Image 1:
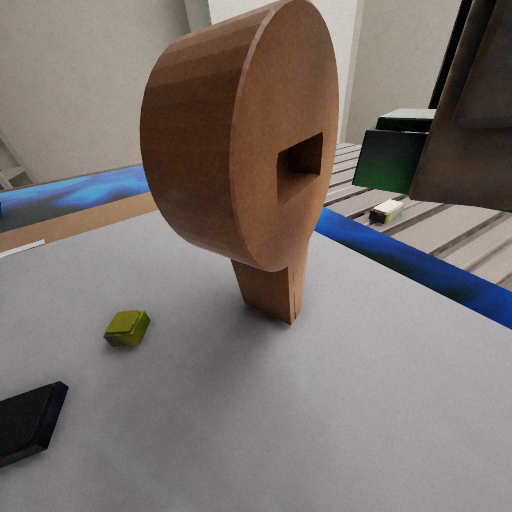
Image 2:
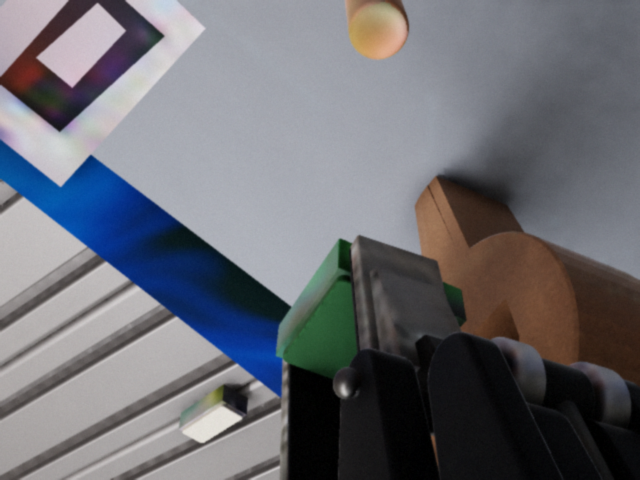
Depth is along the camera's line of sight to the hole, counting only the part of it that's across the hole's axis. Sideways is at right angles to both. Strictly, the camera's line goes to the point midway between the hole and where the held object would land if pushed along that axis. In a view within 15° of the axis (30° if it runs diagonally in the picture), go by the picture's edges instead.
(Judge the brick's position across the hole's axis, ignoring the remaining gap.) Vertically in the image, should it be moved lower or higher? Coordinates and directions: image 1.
Lower
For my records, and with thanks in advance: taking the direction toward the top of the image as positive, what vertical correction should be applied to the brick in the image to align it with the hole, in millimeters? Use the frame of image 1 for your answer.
-7 mm
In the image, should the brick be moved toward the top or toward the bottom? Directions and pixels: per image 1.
Bottom
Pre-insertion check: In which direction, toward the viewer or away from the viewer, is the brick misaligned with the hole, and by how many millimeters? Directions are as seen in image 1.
Toward the viewer, 10 mm
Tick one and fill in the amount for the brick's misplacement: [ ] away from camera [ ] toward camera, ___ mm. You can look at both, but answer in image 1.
Toward camera, 10 mm
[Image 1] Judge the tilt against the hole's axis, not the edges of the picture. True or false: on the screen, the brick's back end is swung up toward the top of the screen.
False
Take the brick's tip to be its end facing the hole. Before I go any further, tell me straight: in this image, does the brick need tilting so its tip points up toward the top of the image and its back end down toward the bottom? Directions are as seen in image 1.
No
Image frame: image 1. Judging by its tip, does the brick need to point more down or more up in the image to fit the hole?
down
